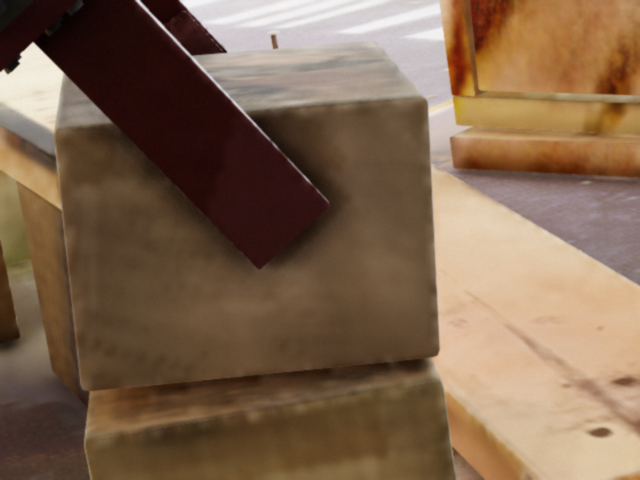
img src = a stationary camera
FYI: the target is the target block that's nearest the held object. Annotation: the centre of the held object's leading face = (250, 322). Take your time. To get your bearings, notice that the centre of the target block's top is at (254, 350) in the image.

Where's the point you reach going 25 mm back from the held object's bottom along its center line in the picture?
(243, 230)

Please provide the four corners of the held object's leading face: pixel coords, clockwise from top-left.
(86, 291), (390, 263), (441, 358), (81, 394)

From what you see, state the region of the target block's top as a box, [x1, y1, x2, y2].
[82, 275, 443, 440]

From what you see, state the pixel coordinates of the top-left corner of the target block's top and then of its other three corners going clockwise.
(94, 326), (397, 275), (443, 378), (82, 440)

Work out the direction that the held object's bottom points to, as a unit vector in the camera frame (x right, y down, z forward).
[0.06, 0.96, 0.28]

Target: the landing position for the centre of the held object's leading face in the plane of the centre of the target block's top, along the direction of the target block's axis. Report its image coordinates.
(253, 342)

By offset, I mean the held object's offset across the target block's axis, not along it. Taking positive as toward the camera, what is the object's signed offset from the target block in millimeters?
-6 mm

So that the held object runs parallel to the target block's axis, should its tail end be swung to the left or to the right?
Left

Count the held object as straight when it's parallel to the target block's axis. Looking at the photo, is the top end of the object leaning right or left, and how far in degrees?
Right, 5°

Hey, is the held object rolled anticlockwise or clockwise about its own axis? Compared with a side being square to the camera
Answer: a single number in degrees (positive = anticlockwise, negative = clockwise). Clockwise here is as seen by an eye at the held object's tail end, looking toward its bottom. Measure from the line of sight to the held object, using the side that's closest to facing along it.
+3

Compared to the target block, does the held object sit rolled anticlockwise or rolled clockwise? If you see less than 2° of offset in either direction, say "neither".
neither
